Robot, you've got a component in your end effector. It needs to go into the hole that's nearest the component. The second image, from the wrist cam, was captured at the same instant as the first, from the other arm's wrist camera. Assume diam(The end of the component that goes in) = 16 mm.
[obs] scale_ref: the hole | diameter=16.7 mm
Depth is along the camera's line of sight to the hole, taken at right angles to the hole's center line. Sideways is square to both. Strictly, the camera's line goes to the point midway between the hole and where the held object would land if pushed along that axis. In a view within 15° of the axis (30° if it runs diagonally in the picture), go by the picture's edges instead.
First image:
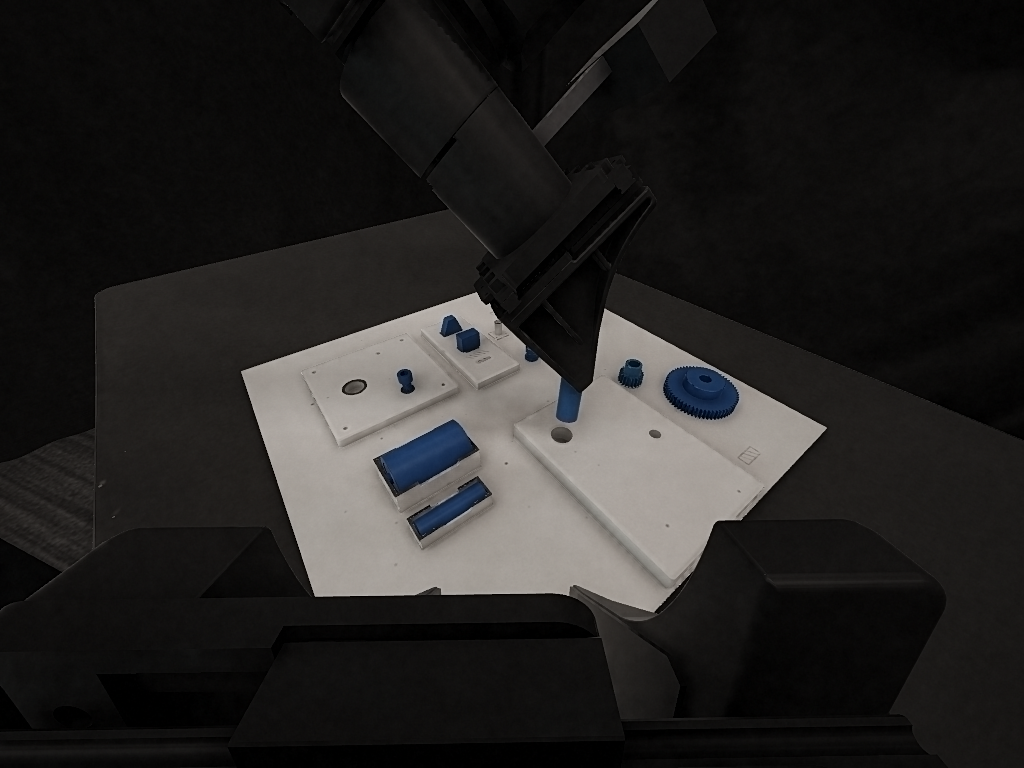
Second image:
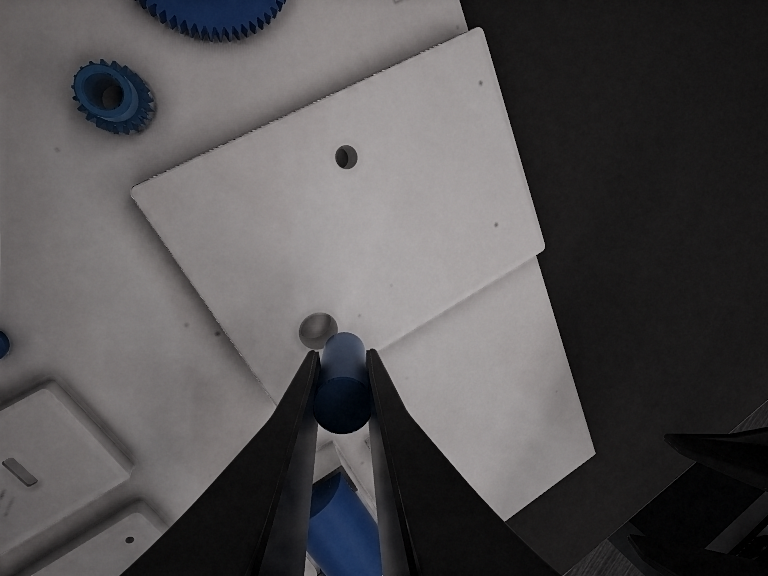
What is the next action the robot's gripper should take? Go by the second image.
Swing the component's tail end 10 deg right and 13 deg to the far side, pivoting on its leading end. Shift the component 5 mm left and 2 mm to the near side. Then push it straight in.
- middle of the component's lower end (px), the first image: (566, 417)
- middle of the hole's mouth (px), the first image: (561, 434)
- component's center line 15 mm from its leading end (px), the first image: (569, 399)
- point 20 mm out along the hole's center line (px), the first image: (563, 416)
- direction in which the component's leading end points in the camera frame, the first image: [-0.07, 0.90, 0.42]
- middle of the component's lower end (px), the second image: (344, 352)
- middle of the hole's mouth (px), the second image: (318, 331)
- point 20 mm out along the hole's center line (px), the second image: (328, 349)
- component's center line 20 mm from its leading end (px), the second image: (343, 369)
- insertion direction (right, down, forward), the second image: [-0.34, -0.25, 0.91]
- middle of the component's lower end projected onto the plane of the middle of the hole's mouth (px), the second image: (330, 330)
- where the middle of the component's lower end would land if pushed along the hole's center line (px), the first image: (563, 439)
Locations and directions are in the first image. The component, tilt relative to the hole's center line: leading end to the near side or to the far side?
near side
